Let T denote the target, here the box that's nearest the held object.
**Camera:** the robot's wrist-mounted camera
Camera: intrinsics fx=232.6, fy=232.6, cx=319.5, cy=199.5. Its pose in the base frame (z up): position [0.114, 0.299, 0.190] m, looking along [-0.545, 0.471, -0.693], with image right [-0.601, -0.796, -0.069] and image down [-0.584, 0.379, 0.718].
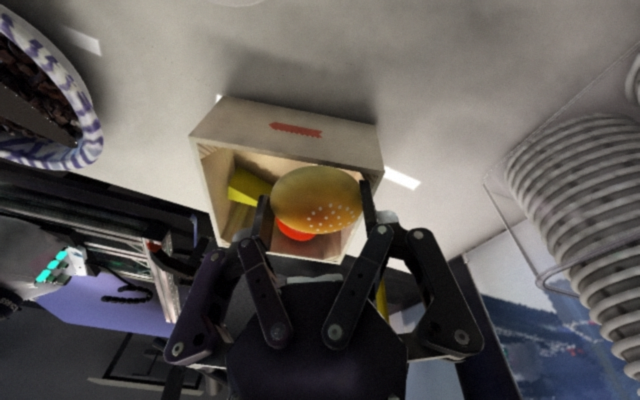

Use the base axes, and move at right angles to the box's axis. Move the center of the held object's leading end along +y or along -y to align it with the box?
+y

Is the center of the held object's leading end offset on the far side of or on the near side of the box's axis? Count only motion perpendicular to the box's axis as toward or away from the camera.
Near side

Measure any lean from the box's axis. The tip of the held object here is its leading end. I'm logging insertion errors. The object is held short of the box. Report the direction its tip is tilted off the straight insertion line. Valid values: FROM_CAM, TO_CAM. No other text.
TO_CAM

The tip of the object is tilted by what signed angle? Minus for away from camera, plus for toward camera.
+2°

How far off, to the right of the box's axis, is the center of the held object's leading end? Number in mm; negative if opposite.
24

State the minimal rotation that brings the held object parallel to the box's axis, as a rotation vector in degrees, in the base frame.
[-1, 5, 0]

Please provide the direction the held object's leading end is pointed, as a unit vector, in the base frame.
[0.09, 0.03, -1.00]

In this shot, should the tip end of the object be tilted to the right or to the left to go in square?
It should be tilted to the right.

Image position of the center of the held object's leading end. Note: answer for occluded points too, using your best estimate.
(317,198)

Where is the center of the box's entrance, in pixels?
(284,217)

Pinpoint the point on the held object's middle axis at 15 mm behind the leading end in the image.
(317,214)

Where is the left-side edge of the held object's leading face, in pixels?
(272,193)

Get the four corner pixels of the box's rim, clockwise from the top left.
(195,142), (378,175), (337,262), (221,244)

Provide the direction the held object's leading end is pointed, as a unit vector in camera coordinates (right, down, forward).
[-0.01, -0.76, 0.65]

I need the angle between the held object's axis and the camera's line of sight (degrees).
49°

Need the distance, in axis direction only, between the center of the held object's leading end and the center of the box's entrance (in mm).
3 mm

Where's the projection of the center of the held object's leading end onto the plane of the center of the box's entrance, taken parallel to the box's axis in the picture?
(317,195)
